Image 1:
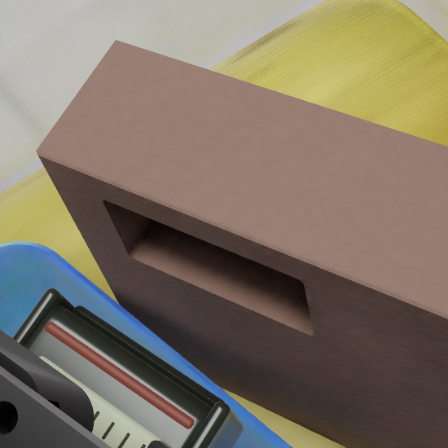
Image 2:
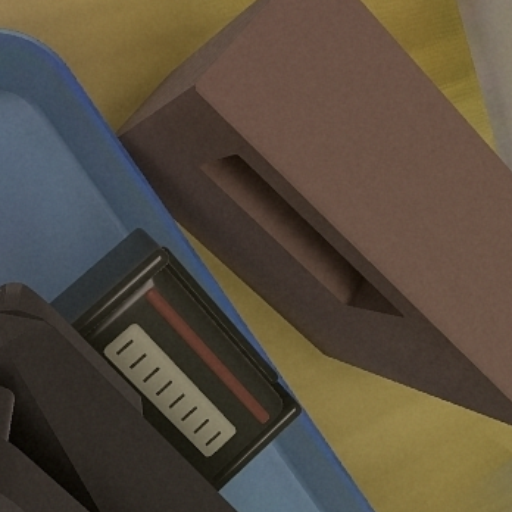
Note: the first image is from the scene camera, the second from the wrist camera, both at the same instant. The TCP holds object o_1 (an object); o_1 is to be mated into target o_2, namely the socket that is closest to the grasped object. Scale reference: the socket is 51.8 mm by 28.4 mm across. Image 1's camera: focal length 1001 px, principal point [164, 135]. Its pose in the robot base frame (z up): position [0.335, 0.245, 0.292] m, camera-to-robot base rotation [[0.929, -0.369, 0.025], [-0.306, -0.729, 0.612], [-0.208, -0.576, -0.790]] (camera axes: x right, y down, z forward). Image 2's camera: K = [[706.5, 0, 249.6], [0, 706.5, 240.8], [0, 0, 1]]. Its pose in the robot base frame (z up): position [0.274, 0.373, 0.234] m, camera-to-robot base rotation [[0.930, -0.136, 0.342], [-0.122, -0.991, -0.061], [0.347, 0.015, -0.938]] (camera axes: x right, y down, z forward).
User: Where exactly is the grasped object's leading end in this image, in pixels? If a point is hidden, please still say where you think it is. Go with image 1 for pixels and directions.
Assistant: [151, 352]
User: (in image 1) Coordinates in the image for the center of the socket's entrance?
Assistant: [207, 268]
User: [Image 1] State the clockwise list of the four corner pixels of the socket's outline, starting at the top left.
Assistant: [101, 198], [303, 281], [314, 337], [129, 257]
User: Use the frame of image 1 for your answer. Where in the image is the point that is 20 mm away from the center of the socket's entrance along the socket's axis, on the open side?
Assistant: [165, 340]
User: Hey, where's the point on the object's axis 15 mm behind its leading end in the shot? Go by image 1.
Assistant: [112, 409]
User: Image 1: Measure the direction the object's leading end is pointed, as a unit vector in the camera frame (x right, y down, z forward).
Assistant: [0.56, -0.79, 0.25]
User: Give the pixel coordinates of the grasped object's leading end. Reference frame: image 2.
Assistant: [224, 313]
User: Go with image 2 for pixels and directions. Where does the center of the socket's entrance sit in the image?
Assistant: [297, 238]
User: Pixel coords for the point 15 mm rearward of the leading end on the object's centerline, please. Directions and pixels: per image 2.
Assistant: [172, 359]
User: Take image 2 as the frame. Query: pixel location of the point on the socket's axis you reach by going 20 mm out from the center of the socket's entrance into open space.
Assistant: [242, 307]
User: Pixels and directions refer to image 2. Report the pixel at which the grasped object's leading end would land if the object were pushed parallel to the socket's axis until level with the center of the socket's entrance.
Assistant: [289, 232]
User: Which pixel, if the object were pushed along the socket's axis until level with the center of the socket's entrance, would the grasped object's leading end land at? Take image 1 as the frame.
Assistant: [201, 267]
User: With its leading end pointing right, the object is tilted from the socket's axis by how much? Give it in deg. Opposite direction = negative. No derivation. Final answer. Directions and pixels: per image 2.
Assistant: 9
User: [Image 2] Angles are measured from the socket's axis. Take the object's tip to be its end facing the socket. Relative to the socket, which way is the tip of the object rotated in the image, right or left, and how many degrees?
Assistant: Right, 9 degrees
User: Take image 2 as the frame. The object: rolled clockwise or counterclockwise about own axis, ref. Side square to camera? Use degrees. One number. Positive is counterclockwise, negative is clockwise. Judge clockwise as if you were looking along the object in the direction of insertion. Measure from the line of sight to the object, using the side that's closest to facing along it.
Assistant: -24
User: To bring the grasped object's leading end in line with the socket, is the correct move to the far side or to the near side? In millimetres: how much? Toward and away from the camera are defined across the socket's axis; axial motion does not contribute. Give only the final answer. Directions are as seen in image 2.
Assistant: 0.5 mm to the near side
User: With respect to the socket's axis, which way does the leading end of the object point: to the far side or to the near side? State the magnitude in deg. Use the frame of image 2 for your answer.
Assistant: 5° to the near side
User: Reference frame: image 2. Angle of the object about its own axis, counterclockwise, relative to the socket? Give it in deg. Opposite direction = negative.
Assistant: -6
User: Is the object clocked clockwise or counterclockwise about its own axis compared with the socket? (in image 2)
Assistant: clockwise
